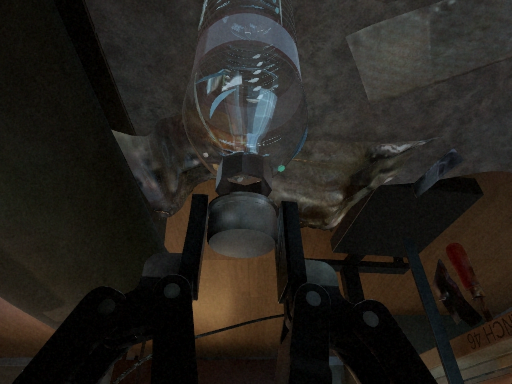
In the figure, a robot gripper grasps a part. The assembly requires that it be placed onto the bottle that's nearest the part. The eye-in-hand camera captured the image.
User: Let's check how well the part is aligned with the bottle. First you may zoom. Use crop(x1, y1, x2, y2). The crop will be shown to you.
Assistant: crop(170, 160, 290, 280)
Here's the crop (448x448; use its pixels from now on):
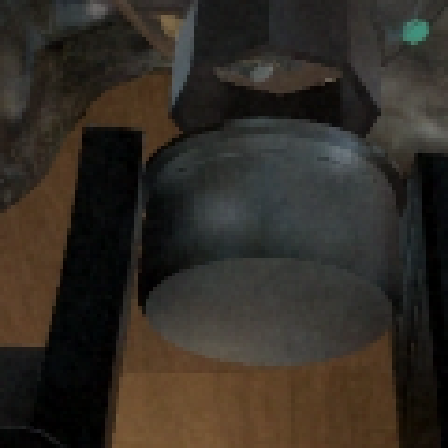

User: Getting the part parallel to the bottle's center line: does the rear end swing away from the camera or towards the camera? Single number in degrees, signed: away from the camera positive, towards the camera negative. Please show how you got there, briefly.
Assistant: If it were straight, the part would be seen about 55° from end-on
It's seen about 59° from end-on
Its rear end leans 59 - 55 = 4° away from the camera, so its leading end points towards the camera
So: -4

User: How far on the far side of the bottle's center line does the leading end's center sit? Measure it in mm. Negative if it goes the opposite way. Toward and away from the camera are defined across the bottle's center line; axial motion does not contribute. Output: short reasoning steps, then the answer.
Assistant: Leading end at x=273, y=191, bottle at x=275, y=114
Gap along the axis ≈ 7.7 mm
Pushed straight on, it lands at x=274, y=137
Its miss has a component of 22.7 px away from the camera
Scale that way ≈ 5.26 px/mm
Offset = 22.7 / 5.26 = 4.3 mm
So: 4.3

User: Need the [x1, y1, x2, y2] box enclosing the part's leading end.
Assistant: [139, 115, 407, 254]

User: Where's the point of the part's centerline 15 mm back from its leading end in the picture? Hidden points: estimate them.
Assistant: x=269, y=310

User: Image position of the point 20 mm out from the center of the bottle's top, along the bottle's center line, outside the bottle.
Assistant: x=271, y=263

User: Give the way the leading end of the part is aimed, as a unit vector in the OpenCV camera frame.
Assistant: [0.01, -0.83, 0.56]
